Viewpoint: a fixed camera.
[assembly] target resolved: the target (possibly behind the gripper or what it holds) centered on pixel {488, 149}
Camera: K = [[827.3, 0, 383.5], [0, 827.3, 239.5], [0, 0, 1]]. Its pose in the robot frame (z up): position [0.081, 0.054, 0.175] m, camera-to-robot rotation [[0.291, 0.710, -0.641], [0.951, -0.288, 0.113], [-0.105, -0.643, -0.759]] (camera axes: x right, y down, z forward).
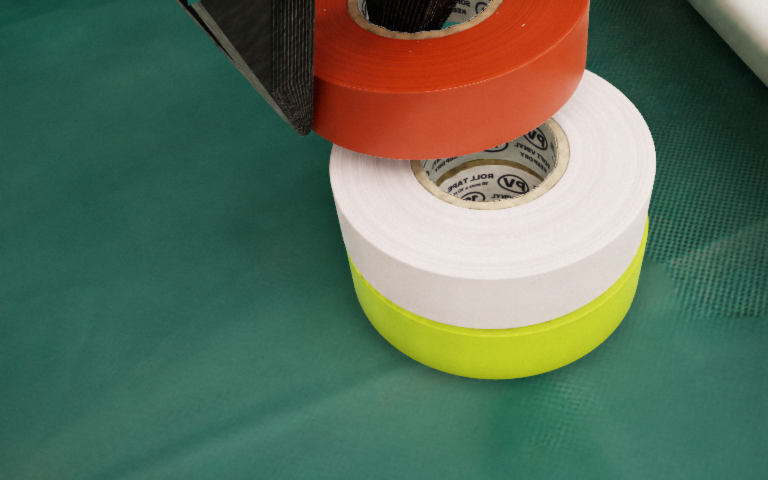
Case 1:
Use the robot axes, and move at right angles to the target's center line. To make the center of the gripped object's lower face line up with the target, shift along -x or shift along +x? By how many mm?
+x, 29.1 mm
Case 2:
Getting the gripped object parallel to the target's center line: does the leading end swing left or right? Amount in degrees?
left, 2°
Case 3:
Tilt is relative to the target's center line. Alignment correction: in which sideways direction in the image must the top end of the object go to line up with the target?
Right
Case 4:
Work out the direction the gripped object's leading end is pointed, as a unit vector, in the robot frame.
[0.04, 0.01, -1.00]
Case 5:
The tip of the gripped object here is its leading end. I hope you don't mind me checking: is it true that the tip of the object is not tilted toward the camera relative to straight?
No
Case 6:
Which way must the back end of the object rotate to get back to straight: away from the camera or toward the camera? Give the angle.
Toward the camera, 2°
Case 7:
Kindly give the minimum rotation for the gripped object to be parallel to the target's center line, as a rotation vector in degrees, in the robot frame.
[-1, 2, 0]
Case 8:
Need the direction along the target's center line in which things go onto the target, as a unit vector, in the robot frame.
[0.00, 0.00, -1.00]
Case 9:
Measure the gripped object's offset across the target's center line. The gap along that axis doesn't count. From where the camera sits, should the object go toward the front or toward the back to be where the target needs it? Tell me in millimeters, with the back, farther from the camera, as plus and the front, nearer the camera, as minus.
-26.5 mm
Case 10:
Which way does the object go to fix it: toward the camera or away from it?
Toward the camera, 26.5 mm.
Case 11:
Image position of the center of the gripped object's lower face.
x=432, y=59
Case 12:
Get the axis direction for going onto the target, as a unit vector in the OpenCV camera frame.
[0.10, 0.64, 0.76]
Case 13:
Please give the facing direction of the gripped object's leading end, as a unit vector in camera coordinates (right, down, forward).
[0.13, 0.67, 0.73]
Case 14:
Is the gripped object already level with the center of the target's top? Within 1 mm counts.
no
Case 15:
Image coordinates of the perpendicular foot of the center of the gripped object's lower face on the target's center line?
x=487, y=128
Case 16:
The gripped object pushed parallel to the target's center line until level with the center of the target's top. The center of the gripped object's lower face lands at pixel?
x=434, y=81
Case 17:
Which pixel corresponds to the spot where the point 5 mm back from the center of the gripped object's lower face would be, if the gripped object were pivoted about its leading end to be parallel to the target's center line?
x=431, y=42
